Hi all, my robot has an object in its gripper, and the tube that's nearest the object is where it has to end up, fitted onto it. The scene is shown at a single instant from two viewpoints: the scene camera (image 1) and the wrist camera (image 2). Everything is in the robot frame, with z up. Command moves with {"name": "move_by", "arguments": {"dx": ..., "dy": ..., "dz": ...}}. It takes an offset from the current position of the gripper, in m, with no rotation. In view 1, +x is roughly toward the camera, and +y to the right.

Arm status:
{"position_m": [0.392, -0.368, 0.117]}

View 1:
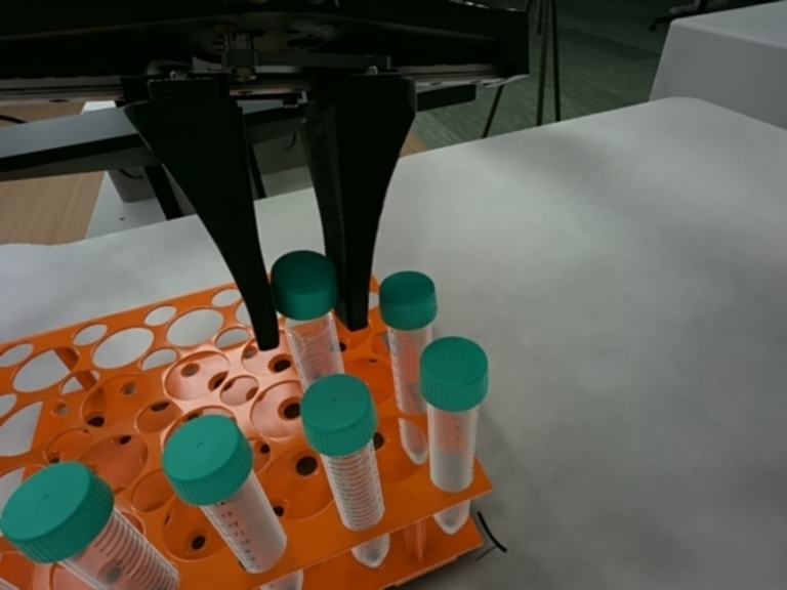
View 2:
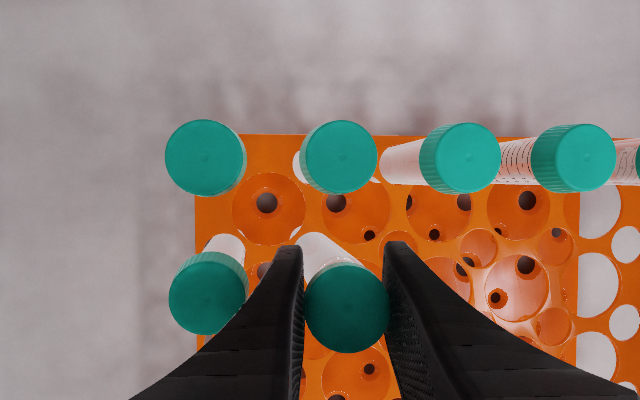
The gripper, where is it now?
[0.392, -0.368, 0.117]
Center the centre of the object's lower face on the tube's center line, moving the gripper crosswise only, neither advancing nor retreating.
{"name": "move_by", "arguments": {"dx": 0.003, "dy": 0.000, "dz": 0.000}}
